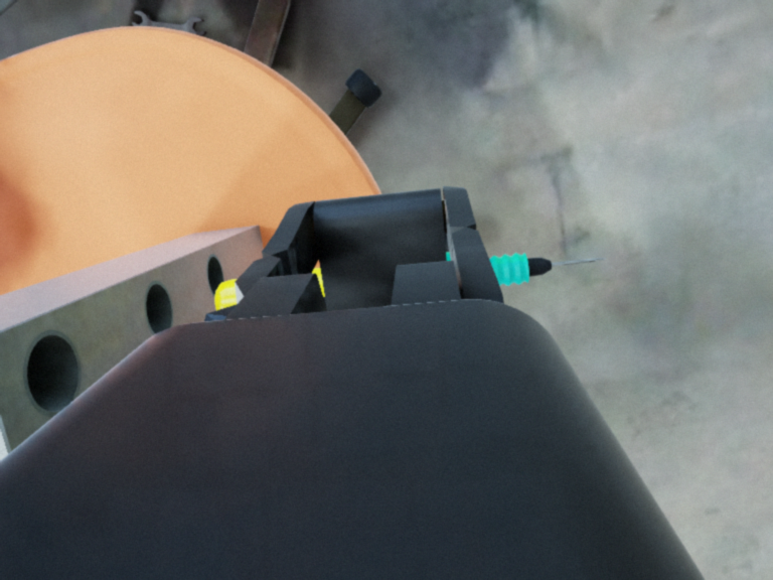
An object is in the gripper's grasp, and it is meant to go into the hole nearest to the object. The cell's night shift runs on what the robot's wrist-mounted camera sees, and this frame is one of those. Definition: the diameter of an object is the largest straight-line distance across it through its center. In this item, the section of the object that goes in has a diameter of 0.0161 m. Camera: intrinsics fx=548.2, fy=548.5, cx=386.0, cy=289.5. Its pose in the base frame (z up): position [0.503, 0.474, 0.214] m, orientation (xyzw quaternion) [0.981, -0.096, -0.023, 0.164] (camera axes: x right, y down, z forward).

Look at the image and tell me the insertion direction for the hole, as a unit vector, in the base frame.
[-1.00, 0.07, 0.00]

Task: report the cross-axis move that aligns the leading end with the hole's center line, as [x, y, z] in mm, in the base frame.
[-0.1, -1.2, -3.7]

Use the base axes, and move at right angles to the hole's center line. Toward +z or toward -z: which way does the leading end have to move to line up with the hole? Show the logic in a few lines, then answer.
Move toward the bottom of the picture ≈ 0.0 mm, along [-0.07, -0.95, 0.31]
Move further from the camera ≈ 3.9 mm, along [-0.02, -0.31, -0.95]
z: 0.0 × 0.31 + 3.9 × -0.95 = -3.7 mm
Answer: -z

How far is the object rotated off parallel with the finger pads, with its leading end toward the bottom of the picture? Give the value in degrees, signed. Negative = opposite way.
1

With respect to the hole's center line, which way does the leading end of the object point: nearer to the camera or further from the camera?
further

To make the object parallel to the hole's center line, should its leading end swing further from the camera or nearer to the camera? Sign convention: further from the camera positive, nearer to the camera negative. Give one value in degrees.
-2

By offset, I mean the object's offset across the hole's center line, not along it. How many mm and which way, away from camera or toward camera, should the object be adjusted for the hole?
3.9 mm away from the camera.

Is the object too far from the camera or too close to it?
Too close to the camera, by 3.9 mm.

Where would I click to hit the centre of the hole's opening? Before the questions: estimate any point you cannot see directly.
(159, 310)

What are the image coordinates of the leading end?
(219, 303)

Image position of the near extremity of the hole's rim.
(146, 312)

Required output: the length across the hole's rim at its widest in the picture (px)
53

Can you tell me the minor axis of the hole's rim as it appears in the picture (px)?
25

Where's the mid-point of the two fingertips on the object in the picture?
(408, 288)

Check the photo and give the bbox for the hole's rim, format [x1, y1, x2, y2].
[146, 284, 171, 336]

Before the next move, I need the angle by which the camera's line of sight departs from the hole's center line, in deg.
64

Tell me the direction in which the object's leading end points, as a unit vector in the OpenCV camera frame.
[-0.99, 0.11, 0.09]

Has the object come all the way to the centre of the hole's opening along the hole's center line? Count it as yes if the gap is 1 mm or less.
no

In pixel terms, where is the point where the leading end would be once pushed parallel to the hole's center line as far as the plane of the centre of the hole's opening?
(154, 311)
